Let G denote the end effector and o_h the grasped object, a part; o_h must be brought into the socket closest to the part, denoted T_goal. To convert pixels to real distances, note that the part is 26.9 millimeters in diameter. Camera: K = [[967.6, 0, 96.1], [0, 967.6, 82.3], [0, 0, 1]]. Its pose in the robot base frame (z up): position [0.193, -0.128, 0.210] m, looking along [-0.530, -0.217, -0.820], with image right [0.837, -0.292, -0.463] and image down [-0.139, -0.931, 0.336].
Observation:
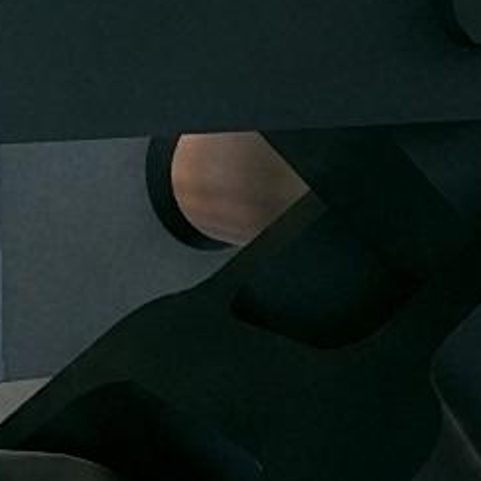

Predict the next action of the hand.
Swing the part's tail end 6° up in the image and 12° farther from the camera, pivoting on its leading end. Move the part 2 mm closer to the camera. Then push it straight in.
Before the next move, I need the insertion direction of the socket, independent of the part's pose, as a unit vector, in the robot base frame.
[-0.90, -0.17, -0.41]
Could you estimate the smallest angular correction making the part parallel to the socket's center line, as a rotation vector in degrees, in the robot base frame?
[-3, 13, 0]
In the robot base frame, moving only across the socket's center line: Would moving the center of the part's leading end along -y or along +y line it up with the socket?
+y
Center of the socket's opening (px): [208, 173]
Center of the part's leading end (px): [230, 171]
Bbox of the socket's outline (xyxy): [145, 97, 267, 250]
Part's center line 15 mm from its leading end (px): [268, 176]
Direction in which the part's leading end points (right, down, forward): [-0.33, 0.03, 0.94]
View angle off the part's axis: 28°
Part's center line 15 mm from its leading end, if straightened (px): [281, 166]
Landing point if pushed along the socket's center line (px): [215, 173]
